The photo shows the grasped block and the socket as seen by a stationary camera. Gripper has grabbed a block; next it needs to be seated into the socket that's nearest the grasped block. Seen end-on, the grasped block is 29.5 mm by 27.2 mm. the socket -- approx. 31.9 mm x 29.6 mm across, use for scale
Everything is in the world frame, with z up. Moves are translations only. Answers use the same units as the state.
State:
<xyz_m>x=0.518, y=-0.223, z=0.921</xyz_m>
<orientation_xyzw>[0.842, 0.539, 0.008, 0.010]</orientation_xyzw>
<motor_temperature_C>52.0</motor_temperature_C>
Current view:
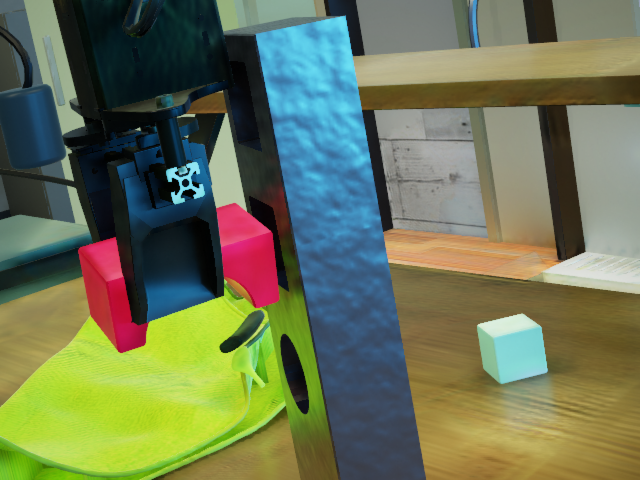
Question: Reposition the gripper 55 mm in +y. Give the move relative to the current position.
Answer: x=0.000, y=0.055, z=0.000
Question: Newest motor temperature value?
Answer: 52.0 C
